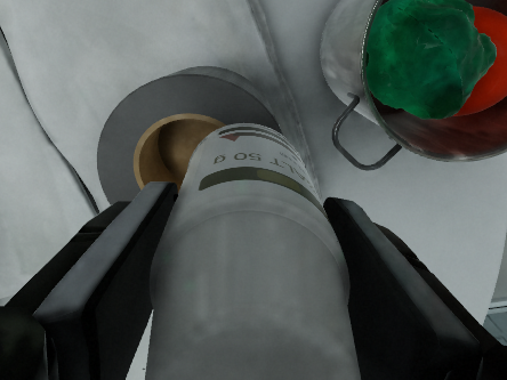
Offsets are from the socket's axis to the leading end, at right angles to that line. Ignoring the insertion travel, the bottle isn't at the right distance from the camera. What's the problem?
It's too close to the camera.
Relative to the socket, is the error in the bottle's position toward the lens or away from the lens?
Toward the lens
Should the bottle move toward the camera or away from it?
away
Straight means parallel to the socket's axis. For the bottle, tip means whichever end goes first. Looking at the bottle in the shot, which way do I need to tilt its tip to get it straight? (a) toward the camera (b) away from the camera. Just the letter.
a
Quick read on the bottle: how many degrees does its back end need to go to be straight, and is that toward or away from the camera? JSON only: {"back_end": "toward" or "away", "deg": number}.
{"back_end": "away", "deg": 4}
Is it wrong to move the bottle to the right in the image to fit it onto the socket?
Yes
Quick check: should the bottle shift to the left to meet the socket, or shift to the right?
It should shift to the left.
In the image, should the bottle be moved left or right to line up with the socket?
Left
